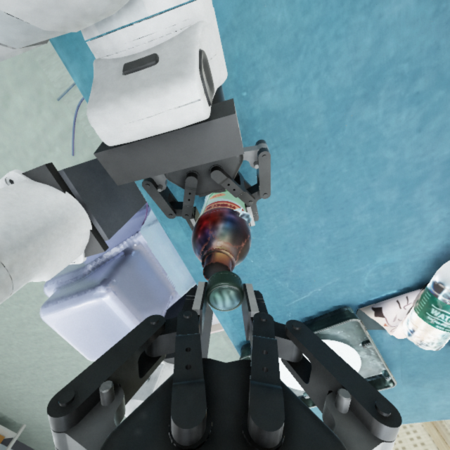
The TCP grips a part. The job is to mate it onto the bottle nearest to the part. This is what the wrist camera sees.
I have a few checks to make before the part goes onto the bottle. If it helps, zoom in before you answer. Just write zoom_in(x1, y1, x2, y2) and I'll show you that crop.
zoom_in(180, 210, 280, 310)
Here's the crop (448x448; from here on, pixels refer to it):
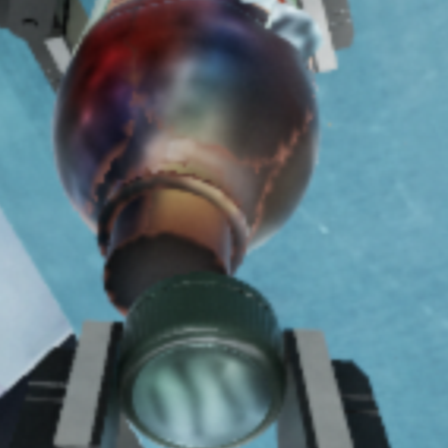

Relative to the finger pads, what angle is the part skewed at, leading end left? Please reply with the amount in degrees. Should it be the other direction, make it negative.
0

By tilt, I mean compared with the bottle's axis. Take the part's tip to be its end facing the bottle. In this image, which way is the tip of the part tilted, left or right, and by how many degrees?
Left, 3 degrees

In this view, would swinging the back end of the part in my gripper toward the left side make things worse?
No

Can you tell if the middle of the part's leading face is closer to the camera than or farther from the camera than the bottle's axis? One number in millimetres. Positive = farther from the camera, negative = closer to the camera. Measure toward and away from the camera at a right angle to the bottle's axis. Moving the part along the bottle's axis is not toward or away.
-3

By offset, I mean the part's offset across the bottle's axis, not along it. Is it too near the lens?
Yes

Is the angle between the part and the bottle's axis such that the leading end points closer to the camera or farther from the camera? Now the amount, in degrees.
farther, 1 deg

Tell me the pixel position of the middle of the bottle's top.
[165, 282]

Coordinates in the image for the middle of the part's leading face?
[201, 333]

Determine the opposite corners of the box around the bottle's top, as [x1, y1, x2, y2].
[102, 231, 229, 330]

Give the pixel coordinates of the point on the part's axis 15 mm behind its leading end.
[201, 394]

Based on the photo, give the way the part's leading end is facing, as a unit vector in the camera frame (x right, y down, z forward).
[0.00, -0.45, 0.89]

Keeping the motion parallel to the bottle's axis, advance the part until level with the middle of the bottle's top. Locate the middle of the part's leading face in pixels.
[206, 275]

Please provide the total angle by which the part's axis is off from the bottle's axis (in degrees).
3 deg
